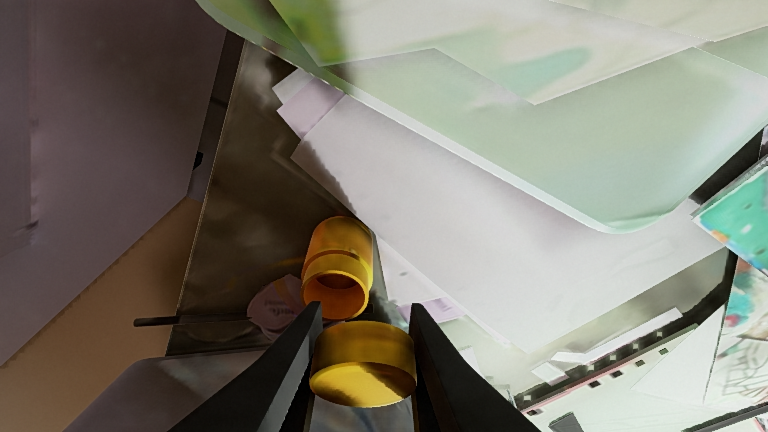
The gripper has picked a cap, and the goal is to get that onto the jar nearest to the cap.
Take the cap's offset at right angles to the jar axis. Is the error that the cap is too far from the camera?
No

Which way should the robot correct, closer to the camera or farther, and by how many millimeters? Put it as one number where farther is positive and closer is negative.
+6.2 mm

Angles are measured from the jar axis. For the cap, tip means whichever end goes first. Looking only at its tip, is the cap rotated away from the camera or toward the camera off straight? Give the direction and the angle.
Toward the camera, 12°

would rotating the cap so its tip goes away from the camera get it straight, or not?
yes
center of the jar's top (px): (334, 297)
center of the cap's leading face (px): (364, 347)
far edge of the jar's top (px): (333, 321)
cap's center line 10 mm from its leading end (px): (363, 383)
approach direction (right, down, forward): [-0.02, -0.49, 0.87]
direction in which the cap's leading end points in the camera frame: [-0.01, -0.66, 0.75]
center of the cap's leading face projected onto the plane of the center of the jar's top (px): (366, 286)
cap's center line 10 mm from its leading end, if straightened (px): (363, 379)
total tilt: 12°
